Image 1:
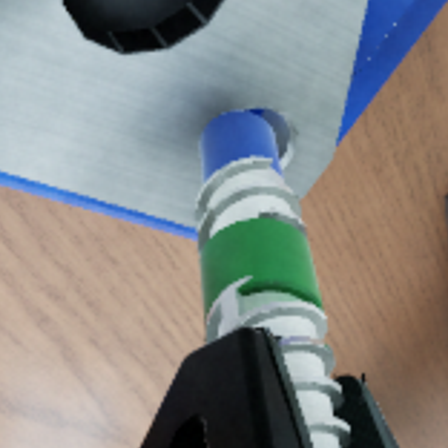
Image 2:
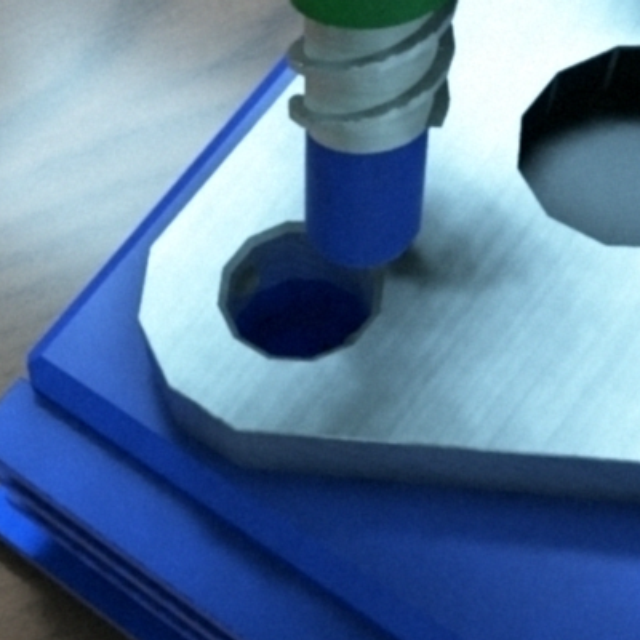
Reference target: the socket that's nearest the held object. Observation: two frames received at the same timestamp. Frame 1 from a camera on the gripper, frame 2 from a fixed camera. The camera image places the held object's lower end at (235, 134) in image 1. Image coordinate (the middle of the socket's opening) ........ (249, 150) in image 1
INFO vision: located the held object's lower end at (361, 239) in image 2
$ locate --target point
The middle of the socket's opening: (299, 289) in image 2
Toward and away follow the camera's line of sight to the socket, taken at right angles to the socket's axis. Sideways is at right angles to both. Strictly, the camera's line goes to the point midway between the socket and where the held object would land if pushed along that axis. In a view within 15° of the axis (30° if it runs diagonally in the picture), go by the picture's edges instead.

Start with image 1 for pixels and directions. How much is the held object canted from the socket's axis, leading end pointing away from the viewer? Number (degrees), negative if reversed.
10
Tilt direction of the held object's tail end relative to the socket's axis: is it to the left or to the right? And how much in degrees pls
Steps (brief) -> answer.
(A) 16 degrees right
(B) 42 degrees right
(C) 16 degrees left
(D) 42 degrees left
Leading end at (235, 134)
50 mm back along its center line: (262, 304)
If it were straight, that would be at (352, 290)
The difference has a component of 79.5 px to the left
At about 5.83 px/mm, that's 79.5 / 5.83 = 13.6 mm
Its tail end leans asin(13.6 / 50) = 16° that way, so its leading end points to the right
Final answer: C
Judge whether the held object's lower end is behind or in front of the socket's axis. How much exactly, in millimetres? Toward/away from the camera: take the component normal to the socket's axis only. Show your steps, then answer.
Image 1: leading end at (235, 134), socket at (249, 150)
Image 2: leading end at (361, 239), socket at (299, 289)
Let g be the gap along the axis, d the offset away from image 1's camera, and s the offset to the right in image 1
s ≈ -0.3 mm
In image 1 it looks -4.5 mm out along the axis: 0.69 g + 0.72 d = -4.5
In image 2 it looks 6.4 mm out along the axis: 0.5 g - 0.41 d - 0.77 s = 6.4
Solving: g = 4.0 mm, d = -10.1 mm
Final answer: in front, 10.1 mm
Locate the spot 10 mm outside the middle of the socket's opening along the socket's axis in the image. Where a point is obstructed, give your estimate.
(269, 176)
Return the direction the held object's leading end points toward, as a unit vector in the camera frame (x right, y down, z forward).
[-0.11, -0.72, 0.69]
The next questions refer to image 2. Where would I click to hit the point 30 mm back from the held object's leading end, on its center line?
(369, 50)
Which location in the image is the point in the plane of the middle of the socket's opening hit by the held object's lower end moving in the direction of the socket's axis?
(360, 254)
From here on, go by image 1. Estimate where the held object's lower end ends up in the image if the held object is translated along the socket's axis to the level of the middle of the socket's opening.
(228, 124)
